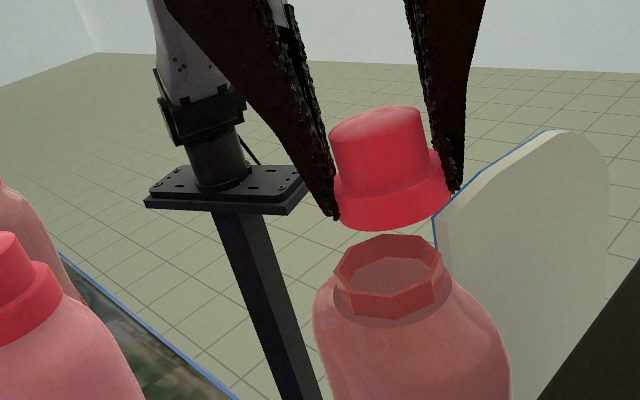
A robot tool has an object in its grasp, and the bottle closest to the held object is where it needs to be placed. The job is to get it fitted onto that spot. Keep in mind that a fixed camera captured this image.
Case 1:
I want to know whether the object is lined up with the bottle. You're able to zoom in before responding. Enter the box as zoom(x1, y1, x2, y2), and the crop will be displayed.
zoom(210, 30, 520, 340)
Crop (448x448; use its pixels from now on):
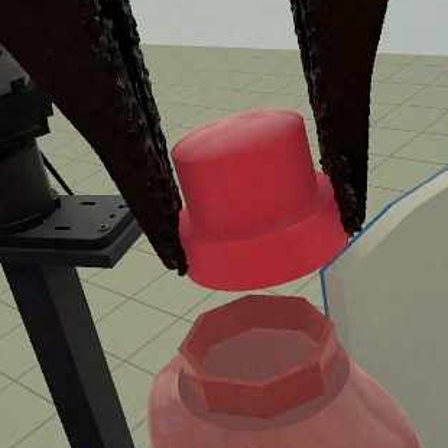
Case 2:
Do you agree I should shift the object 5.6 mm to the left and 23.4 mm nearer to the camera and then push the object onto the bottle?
Not yet. Swing the object's upper end 4° to the right and 4° nearer to the camera, pivoting on its lower end. Then make that move, and guide it straight on.
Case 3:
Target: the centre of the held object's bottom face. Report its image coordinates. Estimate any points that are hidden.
(265,246)
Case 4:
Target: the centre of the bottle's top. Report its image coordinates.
(255,336)
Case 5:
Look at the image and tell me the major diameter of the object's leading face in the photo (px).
169 px
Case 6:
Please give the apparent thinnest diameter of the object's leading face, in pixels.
74 px
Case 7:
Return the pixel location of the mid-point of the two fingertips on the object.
(264,245)
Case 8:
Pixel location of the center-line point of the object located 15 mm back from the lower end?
(248,184)
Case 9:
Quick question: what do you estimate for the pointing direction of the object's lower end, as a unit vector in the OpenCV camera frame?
[0.29, 0.87, 0.40]
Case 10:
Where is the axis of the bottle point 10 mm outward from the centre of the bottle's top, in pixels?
(246,294)
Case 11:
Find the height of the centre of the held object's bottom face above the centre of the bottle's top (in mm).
5.9 mm
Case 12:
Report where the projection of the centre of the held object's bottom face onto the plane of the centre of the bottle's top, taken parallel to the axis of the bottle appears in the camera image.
(269,269)
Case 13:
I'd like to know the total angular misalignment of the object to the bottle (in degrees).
5°
